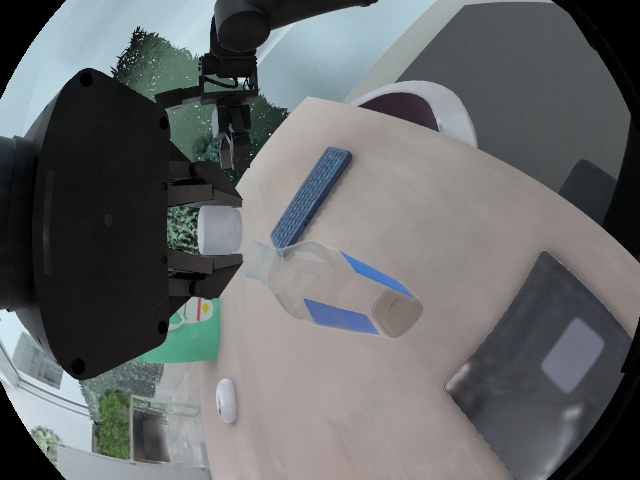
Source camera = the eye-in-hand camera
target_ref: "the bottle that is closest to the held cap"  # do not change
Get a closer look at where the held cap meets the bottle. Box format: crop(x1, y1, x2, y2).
crop(190, 170, 310, 290)
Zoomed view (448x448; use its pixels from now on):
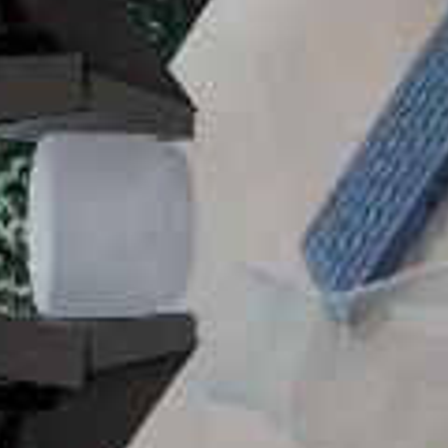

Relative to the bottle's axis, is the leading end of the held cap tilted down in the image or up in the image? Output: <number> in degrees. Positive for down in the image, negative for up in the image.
-22

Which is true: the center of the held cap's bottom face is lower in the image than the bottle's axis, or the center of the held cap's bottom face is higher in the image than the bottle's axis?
Higher

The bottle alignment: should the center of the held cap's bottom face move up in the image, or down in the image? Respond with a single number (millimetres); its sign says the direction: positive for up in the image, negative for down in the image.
-14

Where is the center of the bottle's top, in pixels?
[229, 331]

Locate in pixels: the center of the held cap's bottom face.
[171, 225]

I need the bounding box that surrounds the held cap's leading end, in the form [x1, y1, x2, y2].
[150, 144, 196, 306]

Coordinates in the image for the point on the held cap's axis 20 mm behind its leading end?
[63, 224]

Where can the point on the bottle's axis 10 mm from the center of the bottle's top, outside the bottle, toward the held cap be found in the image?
[183, 313]

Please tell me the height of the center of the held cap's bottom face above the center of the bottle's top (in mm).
18 mm

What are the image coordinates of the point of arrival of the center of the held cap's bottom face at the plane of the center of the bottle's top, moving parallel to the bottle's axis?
[256, 262]
